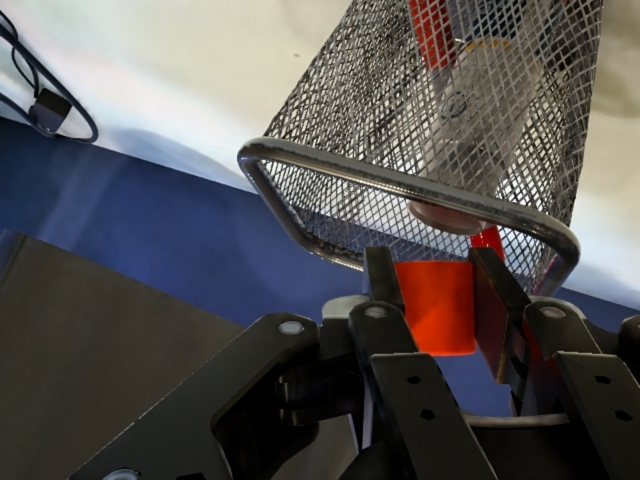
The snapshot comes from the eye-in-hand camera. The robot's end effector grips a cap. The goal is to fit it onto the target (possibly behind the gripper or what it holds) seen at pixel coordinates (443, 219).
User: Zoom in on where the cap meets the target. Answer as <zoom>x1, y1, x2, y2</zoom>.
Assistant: <zoom>300, 100, 580, 380</zoom>
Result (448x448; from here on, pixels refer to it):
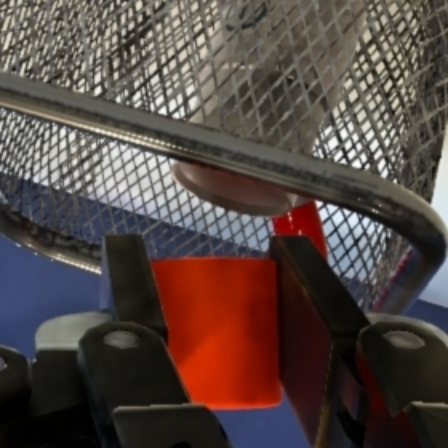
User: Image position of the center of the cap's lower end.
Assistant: (202, 263)
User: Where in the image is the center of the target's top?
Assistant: (230, 190)
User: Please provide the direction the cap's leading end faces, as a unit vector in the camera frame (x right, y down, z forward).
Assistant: [0.00, -0.99, 0.13]
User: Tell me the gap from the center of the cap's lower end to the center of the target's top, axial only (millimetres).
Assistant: 15
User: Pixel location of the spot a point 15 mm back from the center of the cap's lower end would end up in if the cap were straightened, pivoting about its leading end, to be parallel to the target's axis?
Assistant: (174, 340)
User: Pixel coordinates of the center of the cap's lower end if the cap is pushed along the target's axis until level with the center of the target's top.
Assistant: (228, 189)
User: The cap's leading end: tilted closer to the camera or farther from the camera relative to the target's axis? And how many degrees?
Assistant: 10° closer
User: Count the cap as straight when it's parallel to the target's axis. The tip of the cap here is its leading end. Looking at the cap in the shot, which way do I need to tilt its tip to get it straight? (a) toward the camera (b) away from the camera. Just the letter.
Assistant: b
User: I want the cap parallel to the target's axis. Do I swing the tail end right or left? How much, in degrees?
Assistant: 21° left
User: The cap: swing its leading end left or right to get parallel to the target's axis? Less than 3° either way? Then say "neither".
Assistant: right
